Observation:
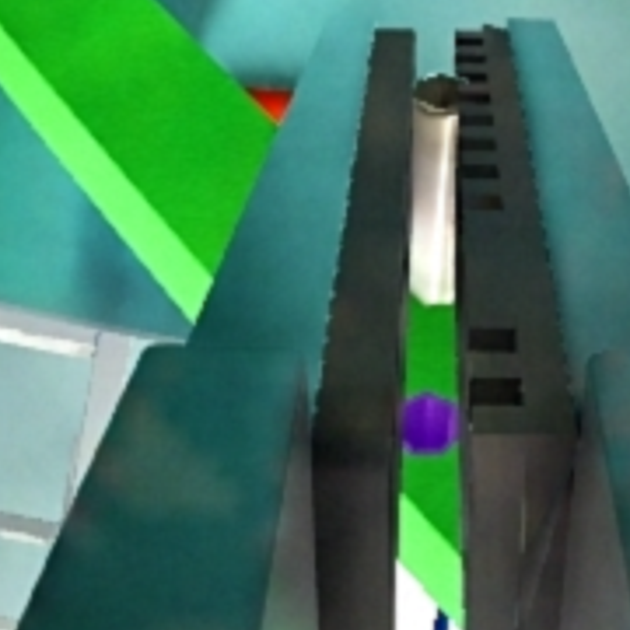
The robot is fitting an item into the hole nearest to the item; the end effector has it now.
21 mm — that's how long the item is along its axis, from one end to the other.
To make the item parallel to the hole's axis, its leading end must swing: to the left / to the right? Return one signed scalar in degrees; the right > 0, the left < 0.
0
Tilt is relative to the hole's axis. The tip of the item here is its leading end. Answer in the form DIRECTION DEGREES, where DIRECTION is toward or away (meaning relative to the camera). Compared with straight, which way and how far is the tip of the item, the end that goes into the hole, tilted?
toward 3
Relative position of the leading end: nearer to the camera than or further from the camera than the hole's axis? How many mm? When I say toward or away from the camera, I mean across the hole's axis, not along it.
4.7 mm further
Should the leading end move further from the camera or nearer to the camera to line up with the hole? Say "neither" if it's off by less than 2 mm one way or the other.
nearer
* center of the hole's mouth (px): (426, 424)
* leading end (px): (436, 284)
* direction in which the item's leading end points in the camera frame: [-0.01, 0.61, 0.79]
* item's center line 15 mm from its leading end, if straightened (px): (440, 163)
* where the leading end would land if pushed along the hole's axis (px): (433, 375)
